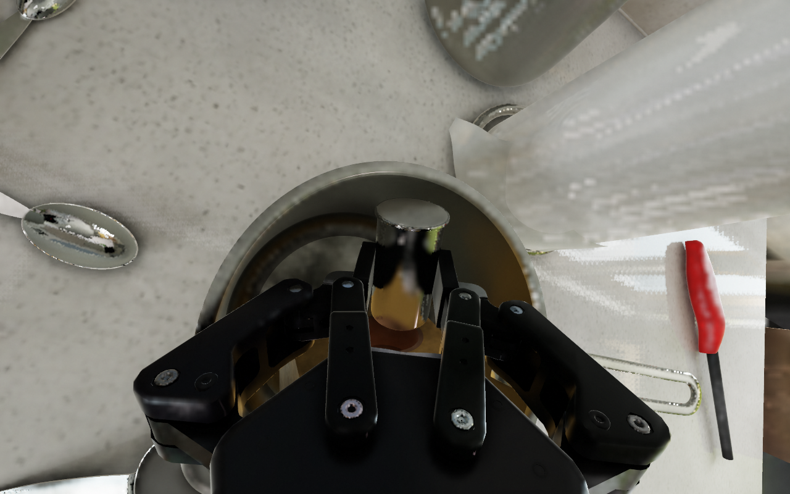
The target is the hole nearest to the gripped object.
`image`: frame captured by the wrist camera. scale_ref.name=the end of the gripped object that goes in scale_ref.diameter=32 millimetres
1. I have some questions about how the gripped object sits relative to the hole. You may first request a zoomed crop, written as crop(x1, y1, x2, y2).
crop(290, 140, 510, 360)
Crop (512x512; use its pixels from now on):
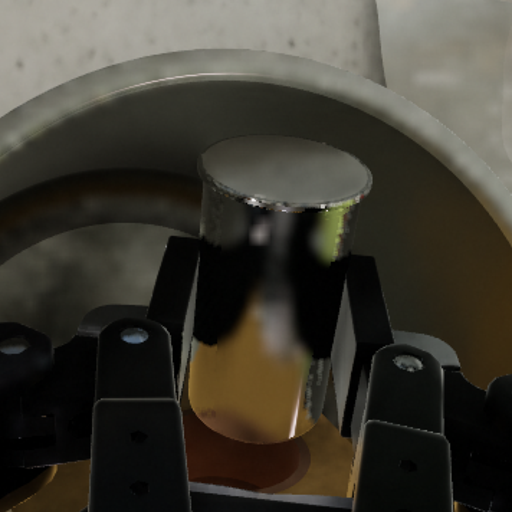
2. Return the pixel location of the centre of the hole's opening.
x=229, y=447
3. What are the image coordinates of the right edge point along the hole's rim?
x=300, y=456
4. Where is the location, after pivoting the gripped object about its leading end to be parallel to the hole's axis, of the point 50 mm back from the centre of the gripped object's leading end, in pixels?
x=280, y=194
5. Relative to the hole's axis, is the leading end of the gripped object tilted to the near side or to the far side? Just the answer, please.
far side
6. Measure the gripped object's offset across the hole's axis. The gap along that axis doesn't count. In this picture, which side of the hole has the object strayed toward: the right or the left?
It has strayed toward the right.
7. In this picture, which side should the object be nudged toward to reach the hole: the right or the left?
It should be nudged toward the left.
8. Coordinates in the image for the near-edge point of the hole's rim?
x=222, y=490
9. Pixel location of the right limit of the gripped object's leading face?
x=322, y=406
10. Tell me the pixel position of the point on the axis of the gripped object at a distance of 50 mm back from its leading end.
x=279, y=210
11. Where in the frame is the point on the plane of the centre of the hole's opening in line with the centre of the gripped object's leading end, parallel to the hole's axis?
x=251, y=431
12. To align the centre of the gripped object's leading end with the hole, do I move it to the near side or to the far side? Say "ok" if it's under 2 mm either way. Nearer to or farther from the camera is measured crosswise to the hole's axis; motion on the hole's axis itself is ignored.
near side
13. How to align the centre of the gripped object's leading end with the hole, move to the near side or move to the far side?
near side
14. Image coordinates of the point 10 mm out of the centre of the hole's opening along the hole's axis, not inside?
x=233, y=409
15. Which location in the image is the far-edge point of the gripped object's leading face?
x=259, y=357
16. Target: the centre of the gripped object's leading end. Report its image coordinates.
x=255, y=398
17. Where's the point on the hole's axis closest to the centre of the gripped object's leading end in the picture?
x=232, y=413
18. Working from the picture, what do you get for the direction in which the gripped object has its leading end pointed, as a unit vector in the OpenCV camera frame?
[-0.09, 0.87, 0.49]
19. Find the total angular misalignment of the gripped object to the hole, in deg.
12 degrees
